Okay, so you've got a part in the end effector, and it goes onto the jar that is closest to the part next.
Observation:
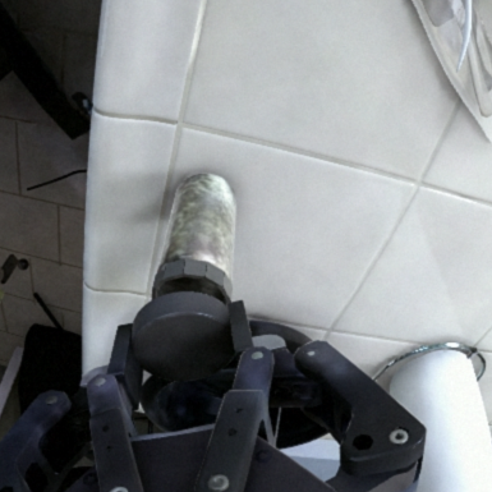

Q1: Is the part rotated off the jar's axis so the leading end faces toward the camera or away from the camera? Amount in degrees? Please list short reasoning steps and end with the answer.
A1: Leading end at [183, 328]
10 mm back along its center line: [184, 345]
If it were straight, that would be at [180, 346]
The difference has a component of 1.7 px toward the camera
At about 1.3 px/mm, that's 1.7 / 1.3 = 1.3 mm
Its tail end leans asin(1.3 / 10) = 7° that way, so its leading end points away from the camera
Final answer: away, 7°
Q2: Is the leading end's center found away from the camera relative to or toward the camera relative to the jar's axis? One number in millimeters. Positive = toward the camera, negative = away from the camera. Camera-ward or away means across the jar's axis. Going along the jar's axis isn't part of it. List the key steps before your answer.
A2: Leading end at [183, 328], jar at [190, 302]
Gap along the axis ≈ 21.3 mm
Pushed straight on, it lands at [188, 293]
Its miss has a component of 9.0 px toward the camera
Scale that way ≈ 1.34 px/mm
Offset = 9.0 / 1.34 = 6.7 mm
Final answer: +6.7
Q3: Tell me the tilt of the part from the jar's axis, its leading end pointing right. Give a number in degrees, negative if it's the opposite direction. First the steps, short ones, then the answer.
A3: Leading end at [183, 328]
10 mm back along its center line: [184, 345]
If it were straight, that would be at [180, 346]
The difference has a component of 4.0 px right
At about 2.33 px/mm, that's 4.0 / 2.33 = 1.7 mm
Its tail end leans asin(1.7 / 10) = 10° that way, so its leading end points left
Final answer: -10
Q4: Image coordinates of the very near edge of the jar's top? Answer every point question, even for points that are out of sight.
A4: [194, 275]
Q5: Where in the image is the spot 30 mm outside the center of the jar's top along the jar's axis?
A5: [182, 353]
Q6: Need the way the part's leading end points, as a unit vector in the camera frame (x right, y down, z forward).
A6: [-0.06, -0.52, 0.85]
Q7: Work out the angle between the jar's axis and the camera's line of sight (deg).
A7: 50°
